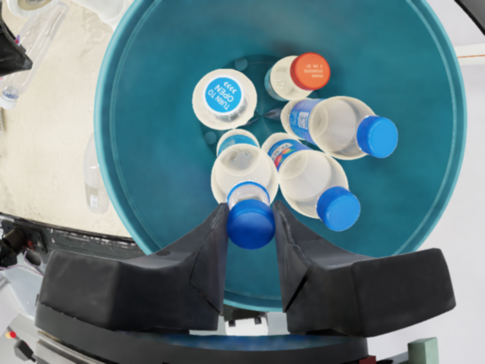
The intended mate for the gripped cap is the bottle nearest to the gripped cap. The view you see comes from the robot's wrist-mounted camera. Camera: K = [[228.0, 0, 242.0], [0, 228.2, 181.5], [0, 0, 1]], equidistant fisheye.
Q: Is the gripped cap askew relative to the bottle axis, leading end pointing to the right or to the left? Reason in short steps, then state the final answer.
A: Leading end at (251, 220)
10 mm back along its center line: (251, 228)
If it were straight, that would be at (252, 228)
The difference has a component of 1.4 px to the left
At about 1.65 px/mm, that's 1.4 / 1.65 = 0.8 mm
Its tail end leans asin(0.8 / 10) = 5° that way, so its leading end points to the right
=> Right
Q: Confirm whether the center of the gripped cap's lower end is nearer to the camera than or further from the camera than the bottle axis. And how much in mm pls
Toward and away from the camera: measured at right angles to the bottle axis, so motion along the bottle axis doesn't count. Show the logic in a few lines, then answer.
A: Leading end at (251, 220), bottle at (250, 210)
Gap along the axis ≈ 4.1 mm
Pushed straight on, it lands at (250, 217)
Its miss has a component of 7.1 px further from the camera
Scale that way ≈ 1.34 px/mm
Offset = 7.1 / 1.34 = 5.3 mm
=> Further, 5.3 mm
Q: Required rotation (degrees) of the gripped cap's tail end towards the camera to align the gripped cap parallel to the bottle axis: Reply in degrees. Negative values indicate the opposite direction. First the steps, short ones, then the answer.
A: Leading end at (251, 220)
10 mm back along its center line: (251, 228)
If it were straight, that would be at (252, 228)
The difference has a component of 0.7 px nearer to the camera
At about 1.4 px/mm, that's 0.7 / 1.4 = 0.5 mm
Its tail end leans asin(0.5 / 10) = 3° that way, so its leading end points further from the camera
=> -3
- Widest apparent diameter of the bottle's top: 38 px
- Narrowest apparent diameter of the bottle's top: 34 px
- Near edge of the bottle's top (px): (246, 193)
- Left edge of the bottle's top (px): (231, 214)
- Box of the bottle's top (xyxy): [231, 193, 268, 227]
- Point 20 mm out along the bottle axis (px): (253, 226)
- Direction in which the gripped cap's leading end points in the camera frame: [0.03, -0.29, 0.96]
